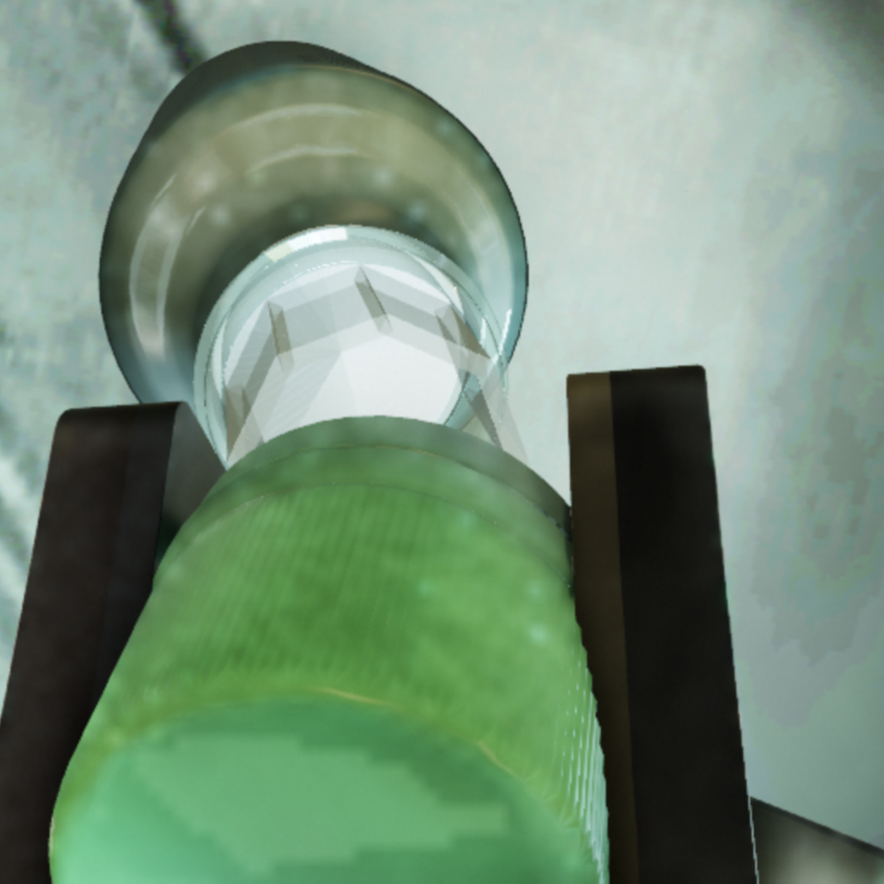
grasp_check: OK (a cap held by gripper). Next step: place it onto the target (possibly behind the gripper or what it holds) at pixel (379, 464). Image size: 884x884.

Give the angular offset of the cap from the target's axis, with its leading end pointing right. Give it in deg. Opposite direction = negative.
18
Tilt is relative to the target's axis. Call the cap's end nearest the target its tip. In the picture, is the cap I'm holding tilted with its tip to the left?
No
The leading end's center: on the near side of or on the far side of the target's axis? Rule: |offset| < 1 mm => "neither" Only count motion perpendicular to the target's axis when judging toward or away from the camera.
Far side
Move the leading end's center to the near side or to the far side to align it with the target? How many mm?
Near side, 2.4 mm
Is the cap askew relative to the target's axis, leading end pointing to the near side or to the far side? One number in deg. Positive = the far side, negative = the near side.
-8
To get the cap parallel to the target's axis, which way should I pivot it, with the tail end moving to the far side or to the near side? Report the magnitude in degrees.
Near side, 8°
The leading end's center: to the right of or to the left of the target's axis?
Left
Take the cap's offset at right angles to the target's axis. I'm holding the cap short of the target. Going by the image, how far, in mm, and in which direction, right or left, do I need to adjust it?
2.0 mm, right
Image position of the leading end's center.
(392, 606)
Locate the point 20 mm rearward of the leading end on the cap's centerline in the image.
(327, 869)
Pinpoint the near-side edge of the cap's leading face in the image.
(318, 418)
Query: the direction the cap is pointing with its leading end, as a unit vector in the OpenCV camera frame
[0.17, -0.35, 0.92]
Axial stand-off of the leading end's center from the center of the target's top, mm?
17.6 mm
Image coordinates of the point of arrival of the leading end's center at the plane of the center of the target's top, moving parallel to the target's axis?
(362, 506)
